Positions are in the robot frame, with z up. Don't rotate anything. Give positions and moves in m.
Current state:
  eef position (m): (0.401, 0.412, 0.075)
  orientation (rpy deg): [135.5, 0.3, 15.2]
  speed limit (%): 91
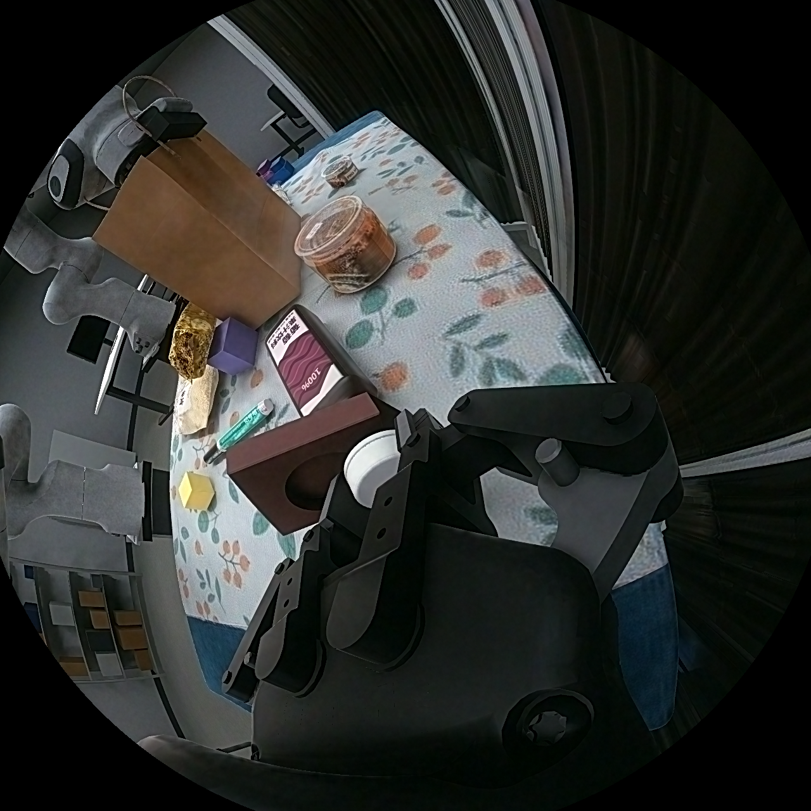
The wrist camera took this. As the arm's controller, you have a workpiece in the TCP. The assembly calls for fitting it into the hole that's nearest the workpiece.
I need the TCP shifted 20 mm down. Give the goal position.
(0.401, 0.412, 0.055)
